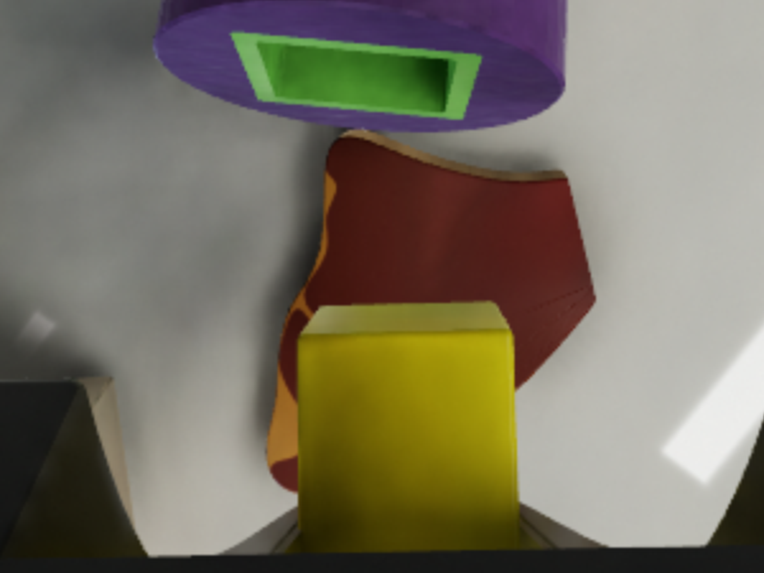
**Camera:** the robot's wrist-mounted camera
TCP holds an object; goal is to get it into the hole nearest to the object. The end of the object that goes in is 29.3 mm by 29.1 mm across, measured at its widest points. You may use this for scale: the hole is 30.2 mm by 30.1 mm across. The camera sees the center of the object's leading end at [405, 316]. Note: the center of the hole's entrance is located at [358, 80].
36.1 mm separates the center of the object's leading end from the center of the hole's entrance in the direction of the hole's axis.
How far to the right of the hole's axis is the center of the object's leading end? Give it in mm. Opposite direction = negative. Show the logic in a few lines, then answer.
Leading end at [405, 316], hole at [358, 80]
Gap along the axis ≈ 36.1 mm
Pushed straight in, it lands at [425, 83]
Its miss has a component of 67.4 px to the right
Scale that way ≈ 6.17 px/mm
Offset = 67.4 / 6.17 = 10.9 mm
So: +10.9

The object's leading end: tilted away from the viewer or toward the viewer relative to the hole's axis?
Toward

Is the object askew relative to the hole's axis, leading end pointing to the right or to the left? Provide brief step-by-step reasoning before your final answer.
Leading end at [405, 316]
30 mm back along its center line: [412, 532]
If it were straight, that would be at [386, 542]
The difference has a component of 27.1 px to the right
At about 7.13 px/mm, that's 27.1 / 7.13 = 3.8 mm
Its rear end leans asin(3.8 / 30) = 7° that way, so its leading end points to the left
So: Left
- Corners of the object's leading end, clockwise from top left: [318, 305], [496, 300], [513, 329], [296, 334]
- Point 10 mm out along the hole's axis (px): [351, 140]
